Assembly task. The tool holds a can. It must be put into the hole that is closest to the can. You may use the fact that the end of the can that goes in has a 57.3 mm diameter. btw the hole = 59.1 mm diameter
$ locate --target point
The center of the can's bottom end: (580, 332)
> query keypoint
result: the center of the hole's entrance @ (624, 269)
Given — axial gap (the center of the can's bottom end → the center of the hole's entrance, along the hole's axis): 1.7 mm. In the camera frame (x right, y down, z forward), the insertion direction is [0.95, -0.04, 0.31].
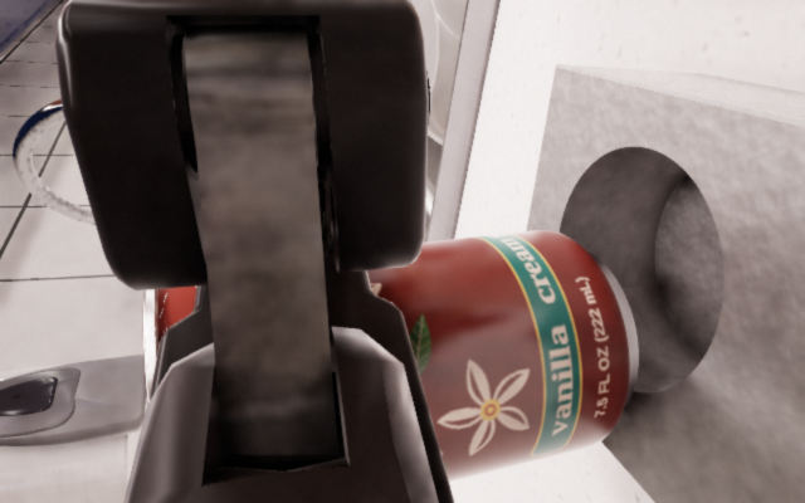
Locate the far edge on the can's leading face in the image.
(536, 332)

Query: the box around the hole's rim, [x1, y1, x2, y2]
[557, 146, 722, 391]

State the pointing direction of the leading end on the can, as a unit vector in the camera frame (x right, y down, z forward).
[0.94, -0.10, 0.31]

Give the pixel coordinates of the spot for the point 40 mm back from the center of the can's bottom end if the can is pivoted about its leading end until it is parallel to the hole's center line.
(443, 345)

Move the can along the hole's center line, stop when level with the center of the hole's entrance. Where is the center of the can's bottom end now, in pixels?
(586, 331)

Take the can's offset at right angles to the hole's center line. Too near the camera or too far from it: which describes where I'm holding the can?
Too far from it.

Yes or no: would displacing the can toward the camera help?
Yes

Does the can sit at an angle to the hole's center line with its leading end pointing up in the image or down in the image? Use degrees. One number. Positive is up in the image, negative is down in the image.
4

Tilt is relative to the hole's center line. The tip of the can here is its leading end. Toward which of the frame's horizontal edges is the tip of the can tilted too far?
Toward the top edge

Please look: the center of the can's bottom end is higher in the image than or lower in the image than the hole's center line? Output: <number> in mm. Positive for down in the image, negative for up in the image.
15.1

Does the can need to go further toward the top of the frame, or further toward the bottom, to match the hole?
Further toward the top

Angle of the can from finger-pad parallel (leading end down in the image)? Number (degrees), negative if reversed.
0
